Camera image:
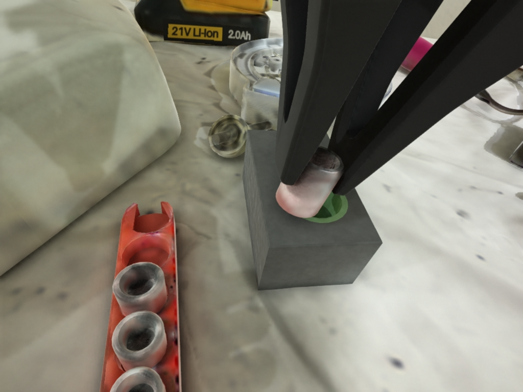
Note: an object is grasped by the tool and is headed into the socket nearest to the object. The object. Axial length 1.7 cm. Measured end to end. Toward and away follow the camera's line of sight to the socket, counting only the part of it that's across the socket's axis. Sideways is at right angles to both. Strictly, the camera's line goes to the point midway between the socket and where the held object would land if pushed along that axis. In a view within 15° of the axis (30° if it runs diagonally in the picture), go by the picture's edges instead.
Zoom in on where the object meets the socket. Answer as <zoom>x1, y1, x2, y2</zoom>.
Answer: <zoom>180, 100, 370, 290</zoom>
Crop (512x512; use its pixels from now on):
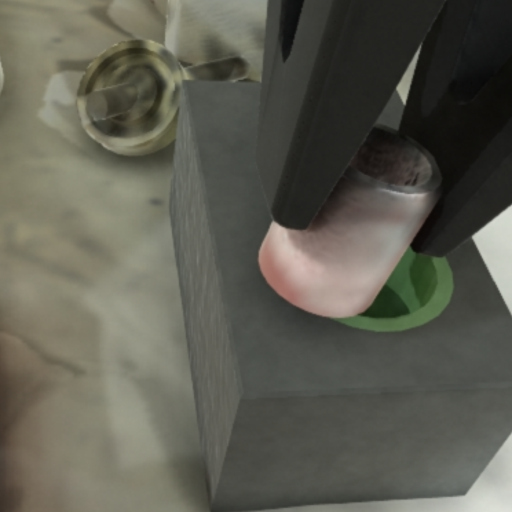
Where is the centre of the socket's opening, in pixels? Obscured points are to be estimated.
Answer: (367, 264)
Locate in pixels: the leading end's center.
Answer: (317, 272)
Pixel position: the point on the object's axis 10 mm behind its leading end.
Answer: (352, 205)
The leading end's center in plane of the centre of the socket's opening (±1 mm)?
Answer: no
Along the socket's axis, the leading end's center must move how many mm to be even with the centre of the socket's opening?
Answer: 6.7 mm
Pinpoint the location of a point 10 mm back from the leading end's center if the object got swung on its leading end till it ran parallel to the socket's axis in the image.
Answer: (338, 206)
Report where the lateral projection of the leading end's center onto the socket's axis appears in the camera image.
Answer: (381, 227)
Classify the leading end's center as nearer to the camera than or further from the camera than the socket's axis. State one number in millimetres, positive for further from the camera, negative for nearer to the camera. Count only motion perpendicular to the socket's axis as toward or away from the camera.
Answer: -11.2
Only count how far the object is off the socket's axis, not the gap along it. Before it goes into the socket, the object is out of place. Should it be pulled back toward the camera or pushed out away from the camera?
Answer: Pushed out
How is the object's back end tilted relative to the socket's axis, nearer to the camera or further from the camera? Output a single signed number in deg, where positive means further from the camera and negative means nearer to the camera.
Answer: +7
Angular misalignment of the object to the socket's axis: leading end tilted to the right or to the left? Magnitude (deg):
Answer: 8° left
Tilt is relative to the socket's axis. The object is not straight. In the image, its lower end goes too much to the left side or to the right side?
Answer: left
